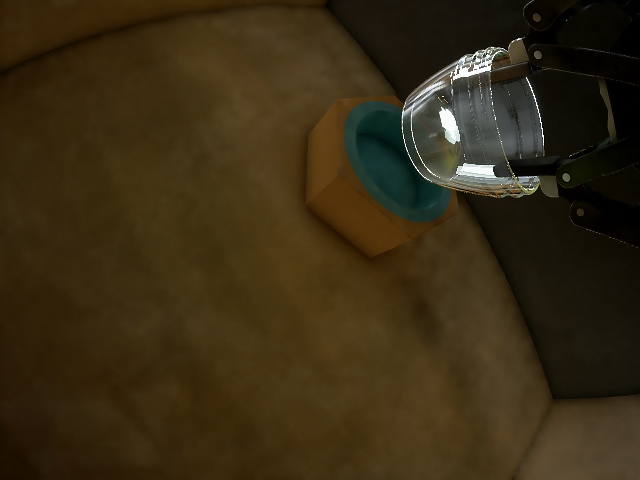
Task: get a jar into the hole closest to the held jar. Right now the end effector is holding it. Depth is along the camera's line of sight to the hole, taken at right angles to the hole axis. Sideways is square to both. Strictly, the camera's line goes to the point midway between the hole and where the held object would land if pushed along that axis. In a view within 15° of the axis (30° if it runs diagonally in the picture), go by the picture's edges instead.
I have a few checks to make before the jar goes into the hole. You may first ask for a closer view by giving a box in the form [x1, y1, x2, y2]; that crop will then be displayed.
[320, 20, 560, 260]
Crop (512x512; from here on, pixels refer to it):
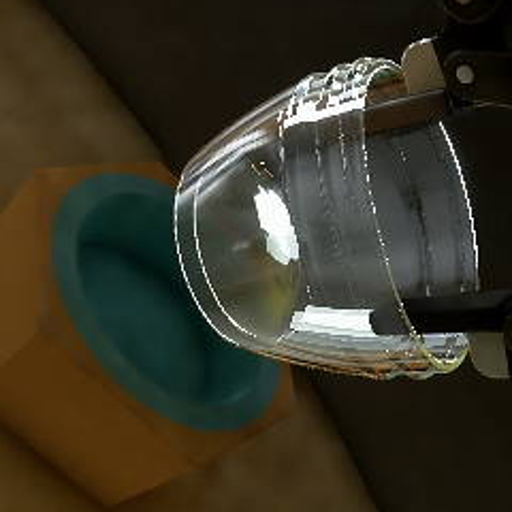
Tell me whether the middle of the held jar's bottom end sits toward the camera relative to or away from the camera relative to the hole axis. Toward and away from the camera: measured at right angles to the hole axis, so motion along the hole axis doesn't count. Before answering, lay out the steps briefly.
Leading end at [238, 246], hole at [178, 292]
Gap along the axis ≈ 29.3 mm
Pushed straight in, it lands at [181, 289]
Its miss has a component of 3.3 px away from the camera
Scale that way ≈ 1.77 px/mm
Offset = 3.3 / 1.77 = 1.9 mm
Answer: Away
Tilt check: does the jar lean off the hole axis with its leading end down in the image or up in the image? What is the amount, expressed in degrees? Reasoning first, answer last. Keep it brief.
Leading end at [238, 246]
50 mm back along its center line: [383, 221]
If it were straight, that would be at [358, 158]
The difference has a component of 64.9 px down in the image
At about 3.75 px/mm, that's 64.9 / 3.75 = 17.3 mm
Its rear end leans asin(17.3 / 50) = 20° that way, so its leading end points up in the image
Answer: Up, 20 deg
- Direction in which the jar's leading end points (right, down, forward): [-0.56, -0.06, 0.83]
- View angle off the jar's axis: 56 deg
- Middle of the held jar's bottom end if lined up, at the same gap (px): [236, 248]
